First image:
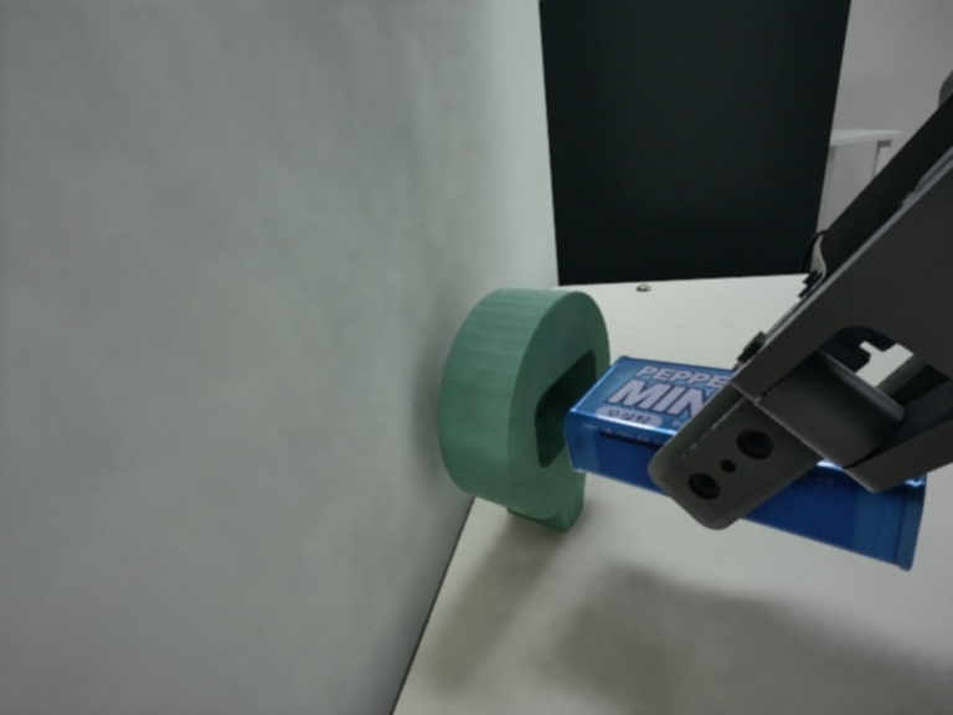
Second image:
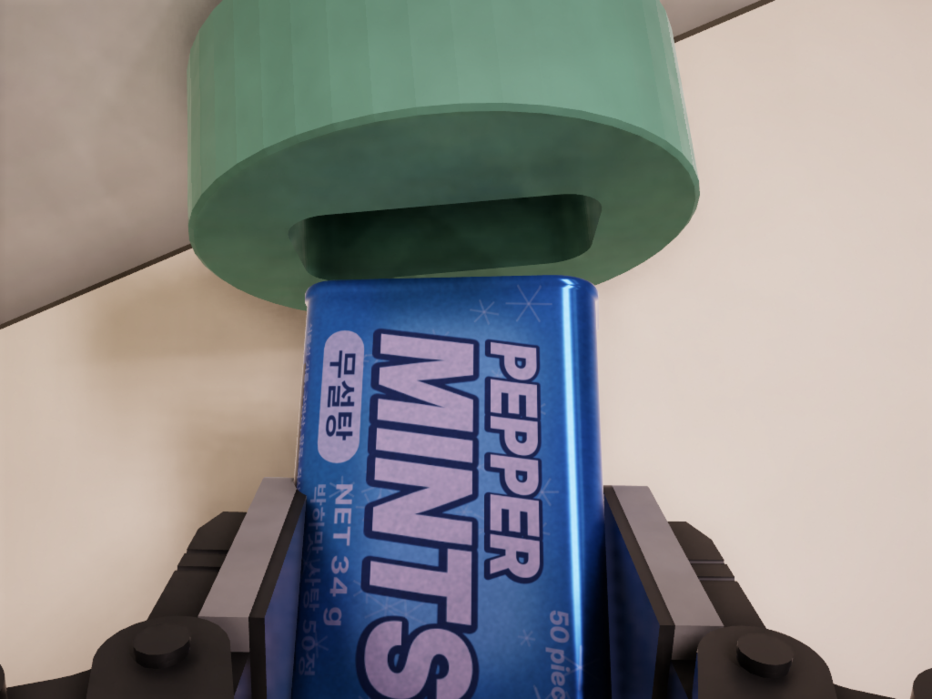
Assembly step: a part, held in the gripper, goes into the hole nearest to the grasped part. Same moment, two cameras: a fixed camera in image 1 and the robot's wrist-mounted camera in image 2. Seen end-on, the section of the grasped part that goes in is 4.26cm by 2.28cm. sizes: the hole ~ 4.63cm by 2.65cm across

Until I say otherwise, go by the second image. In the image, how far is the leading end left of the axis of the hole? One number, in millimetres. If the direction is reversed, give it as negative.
-0.3

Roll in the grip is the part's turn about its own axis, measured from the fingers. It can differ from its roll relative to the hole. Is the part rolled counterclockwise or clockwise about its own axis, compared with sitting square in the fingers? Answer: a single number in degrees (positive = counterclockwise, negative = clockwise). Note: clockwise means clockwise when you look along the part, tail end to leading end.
+9

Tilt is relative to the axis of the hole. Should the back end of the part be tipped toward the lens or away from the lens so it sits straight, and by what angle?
Away from the lens, 4°

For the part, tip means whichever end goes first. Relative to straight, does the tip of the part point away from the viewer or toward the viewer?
away

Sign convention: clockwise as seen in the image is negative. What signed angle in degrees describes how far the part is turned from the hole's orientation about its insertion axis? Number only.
6

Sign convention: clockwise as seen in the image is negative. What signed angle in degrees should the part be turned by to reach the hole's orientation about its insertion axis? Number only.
-6

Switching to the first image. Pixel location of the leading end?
(600, 410)

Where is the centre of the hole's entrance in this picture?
(569, 405)

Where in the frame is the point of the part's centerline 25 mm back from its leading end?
(679, 426)

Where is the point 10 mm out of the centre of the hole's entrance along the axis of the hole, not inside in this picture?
(598, 411)

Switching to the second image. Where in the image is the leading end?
(455, 307)

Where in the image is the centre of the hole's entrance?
(447, 241)

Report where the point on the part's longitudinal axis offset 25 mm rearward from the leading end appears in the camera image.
(449, 471)

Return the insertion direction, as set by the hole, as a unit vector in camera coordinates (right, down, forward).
[-0.09, -0.96, 0.28]

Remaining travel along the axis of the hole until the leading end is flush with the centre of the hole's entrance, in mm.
10.9 mm

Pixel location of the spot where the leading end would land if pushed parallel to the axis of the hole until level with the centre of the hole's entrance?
(449, 240)

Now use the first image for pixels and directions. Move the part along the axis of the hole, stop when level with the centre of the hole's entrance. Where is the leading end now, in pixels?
(569, 403)
